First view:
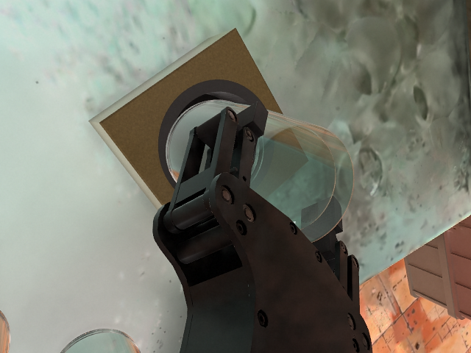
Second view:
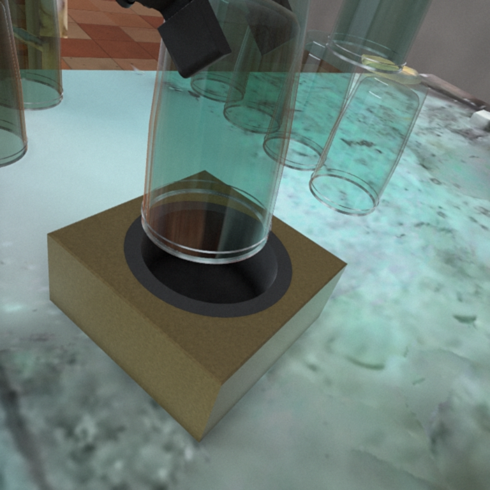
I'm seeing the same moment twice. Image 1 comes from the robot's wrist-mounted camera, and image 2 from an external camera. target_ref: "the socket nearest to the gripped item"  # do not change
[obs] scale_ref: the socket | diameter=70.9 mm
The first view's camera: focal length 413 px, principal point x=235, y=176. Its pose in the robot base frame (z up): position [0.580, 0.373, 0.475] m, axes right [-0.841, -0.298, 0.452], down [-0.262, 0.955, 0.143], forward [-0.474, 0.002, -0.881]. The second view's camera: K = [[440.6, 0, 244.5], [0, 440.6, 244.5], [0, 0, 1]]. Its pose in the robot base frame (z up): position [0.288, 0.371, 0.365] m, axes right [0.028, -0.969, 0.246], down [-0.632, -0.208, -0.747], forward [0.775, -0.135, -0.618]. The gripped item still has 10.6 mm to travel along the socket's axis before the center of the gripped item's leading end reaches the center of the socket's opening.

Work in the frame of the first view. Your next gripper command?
Swing the gripped item's tail end 3.8° toward the top of the picture and 3.6° to the far side, pivoting on its leading end. Shift the gripped item 4.4 mm toward the top of the picture and 8.5 mm to the far side. Then guide it straight in.
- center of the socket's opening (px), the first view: x=220, y=144
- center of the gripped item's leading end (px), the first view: x=214, y=150
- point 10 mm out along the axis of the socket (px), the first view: x=226, y=145
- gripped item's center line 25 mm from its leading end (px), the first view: x=228, y=156
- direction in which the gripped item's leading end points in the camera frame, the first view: [-0.38, -0.20, 0.90]
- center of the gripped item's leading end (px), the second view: x=206, y=223
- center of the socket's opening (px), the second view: x=211, y=251
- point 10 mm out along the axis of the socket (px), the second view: x=215, y=236
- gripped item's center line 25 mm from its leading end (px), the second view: x=212, y=180
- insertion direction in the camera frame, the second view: [-0.25, 0.75, 0.62]
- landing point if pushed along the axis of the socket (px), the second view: x=202, y=239
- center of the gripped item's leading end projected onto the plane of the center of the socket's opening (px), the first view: x=207, y=148
